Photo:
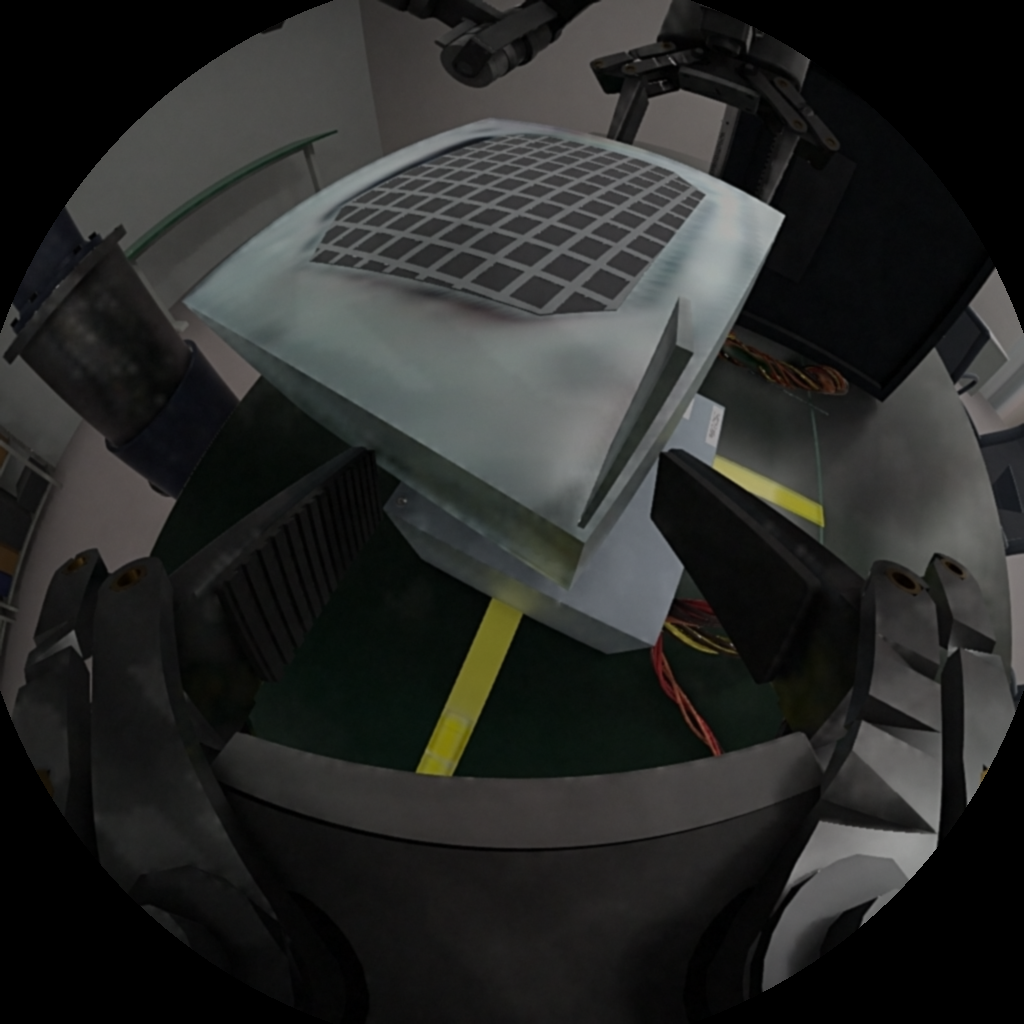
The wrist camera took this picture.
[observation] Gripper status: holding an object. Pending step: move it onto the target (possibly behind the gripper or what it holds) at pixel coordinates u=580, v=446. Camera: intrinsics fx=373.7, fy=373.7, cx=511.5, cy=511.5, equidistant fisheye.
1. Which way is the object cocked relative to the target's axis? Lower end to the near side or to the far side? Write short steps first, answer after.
If it were straight, the object would be seen about 47° from end-on
It's seen about 40° from end-on
Its tail end leans 47 - 40 = 7° to the near side, so its lower end points to the far side
Answer: far side
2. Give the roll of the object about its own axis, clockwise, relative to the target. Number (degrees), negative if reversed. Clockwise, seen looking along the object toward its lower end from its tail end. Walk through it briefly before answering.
Across its lower end, its midline runs from (407, 308) to (664, 440)
Matched to the target, that would run from (397, 318) to (670, 426)
So it's rolled about 6° clockwise
Answer: 6
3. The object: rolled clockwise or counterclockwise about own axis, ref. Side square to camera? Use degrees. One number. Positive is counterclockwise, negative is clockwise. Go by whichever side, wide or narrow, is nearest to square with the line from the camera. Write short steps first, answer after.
Across its lower end, its midline runs from (407, 308) to (664, 440)
Square to the camera, that would run from (371, 365) to (673, 371)
So it's rolled about 33° clockwise
Answer: -33
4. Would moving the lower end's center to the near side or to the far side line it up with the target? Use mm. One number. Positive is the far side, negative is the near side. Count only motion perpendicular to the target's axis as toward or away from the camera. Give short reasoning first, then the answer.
Lower end at (522, 360), target at (580, 446)
Gap along the axis ≈ 35.8 mm
Pushed straight on, it lands at (521, 408)
Its miss has a component of 29.1 px to the far side
Scale that way ≈ 1.52 px/mm
Offset = 29.1 / 1.52 = 19.1 mm
Answer: -19.1
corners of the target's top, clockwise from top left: (523, 322), (726, 407), (655, 647), (381, 508)
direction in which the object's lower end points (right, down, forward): [0.01, 0.29, 0.96]
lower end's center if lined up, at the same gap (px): (593, 401)
